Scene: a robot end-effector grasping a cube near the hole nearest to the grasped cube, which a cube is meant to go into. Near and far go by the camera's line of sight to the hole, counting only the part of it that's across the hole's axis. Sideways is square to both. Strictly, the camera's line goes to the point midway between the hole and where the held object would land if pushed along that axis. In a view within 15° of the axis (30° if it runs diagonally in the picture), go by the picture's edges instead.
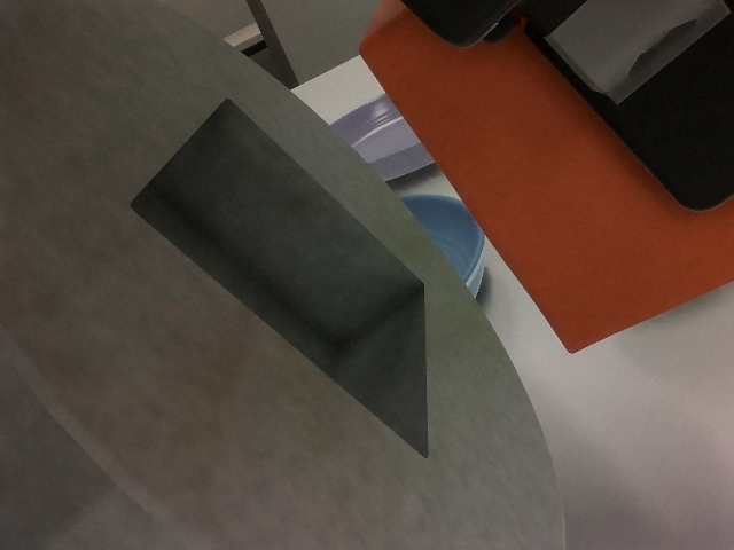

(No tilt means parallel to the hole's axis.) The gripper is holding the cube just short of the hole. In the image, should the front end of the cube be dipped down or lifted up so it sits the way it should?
down
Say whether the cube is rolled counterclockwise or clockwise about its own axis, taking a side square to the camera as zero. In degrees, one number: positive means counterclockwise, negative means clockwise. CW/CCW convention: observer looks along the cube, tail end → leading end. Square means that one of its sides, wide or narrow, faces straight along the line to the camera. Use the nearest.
18
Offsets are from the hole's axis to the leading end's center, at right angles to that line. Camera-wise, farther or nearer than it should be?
Farther
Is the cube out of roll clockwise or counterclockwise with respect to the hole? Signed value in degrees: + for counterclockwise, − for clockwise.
1
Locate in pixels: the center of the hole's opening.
(314, 254)
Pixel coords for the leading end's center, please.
(472, 143)
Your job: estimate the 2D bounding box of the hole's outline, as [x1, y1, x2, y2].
[127, 96, 428, 461]
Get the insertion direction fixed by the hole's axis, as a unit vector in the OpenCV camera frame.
[-0.71, 0.61, 0.36]
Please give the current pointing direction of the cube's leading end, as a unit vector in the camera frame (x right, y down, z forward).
[-0.80, 0.45, 0.39]
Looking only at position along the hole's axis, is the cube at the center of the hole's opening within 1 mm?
no
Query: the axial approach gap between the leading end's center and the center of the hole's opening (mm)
38.4 mm
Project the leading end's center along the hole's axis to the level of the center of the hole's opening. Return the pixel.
(330, 269)
